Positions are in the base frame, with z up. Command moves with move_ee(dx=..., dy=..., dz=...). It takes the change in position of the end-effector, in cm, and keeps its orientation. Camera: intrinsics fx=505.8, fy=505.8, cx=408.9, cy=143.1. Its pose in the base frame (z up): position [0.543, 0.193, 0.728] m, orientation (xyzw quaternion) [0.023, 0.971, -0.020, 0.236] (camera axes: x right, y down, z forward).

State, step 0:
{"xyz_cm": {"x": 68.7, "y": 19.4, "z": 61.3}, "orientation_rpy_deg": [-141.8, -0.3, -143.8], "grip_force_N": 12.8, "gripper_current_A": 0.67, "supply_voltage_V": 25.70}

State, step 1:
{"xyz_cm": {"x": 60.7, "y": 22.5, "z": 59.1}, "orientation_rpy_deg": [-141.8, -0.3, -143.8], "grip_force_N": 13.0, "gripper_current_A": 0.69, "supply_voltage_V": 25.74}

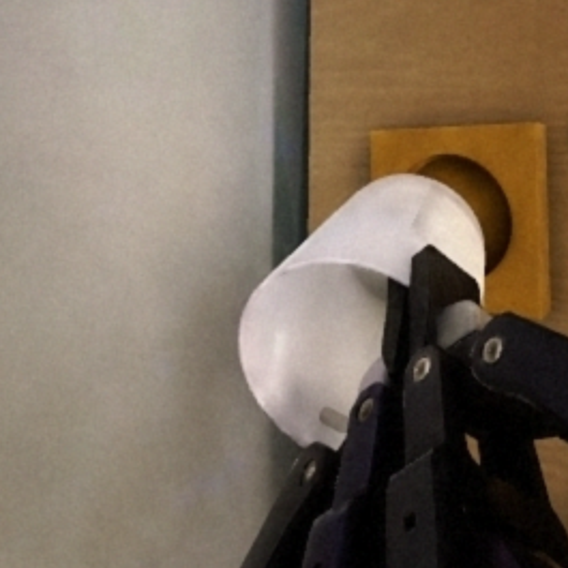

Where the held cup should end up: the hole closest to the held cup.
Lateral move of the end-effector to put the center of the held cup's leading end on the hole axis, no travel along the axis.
move_ee(dx=-0.1, dy=-0.6, dz=0.0)
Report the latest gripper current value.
0.69 A
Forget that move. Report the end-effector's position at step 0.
{"x": 68.7, "y": 19.4, "z": 61.3}
